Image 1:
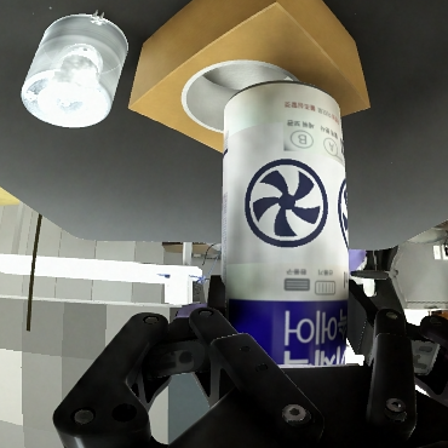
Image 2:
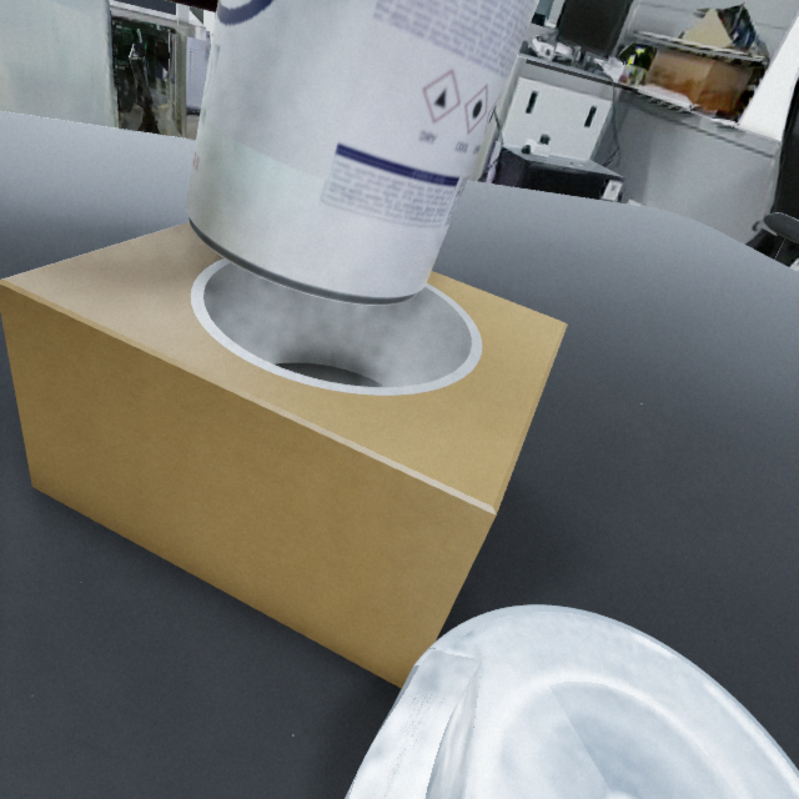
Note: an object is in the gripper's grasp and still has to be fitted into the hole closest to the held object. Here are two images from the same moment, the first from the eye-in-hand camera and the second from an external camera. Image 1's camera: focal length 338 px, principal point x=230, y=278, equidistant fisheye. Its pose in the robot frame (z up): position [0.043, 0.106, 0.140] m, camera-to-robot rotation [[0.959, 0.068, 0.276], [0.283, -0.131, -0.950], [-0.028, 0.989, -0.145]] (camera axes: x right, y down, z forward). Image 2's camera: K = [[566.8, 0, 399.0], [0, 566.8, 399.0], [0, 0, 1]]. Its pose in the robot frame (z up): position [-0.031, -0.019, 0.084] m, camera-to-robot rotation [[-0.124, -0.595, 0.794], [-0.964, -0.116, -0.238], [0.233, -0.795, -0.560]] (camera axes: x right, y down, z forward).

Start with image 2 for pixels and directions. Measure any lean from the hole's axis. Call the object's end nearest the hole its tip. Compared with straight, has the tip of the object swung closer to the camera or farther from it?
closer
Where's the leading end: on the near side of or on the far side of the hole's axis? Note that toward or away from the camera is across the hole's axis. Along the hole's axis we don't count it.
Far side
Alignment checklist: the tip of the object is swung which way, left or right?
left
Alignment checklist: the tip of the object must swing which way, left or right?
right
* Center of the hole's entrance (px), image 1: x=244, y=103
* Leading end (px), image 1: x=281, y=109
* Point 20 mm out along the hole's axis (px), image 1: x=244, y=132
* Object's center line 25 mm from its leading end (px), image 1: x=283, y=152
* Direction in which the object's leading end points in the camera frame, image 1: [0.02, -1.00, 0.02]
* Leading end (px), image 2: x=310, y=249
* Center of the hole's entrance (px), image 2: x=344, y=308
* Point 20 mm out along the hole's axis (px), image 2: x=360, y=227
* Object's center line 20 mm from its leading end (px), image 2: x=332, y=170
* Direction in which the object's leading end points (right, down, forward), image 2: [-0.34, 0.80, 0.49]
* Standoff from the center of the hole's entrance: 5.9 mm
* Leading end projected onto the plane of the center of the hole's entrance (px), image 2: x=307, y=271
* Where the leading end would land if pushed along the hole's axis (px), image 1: x=281, y=101
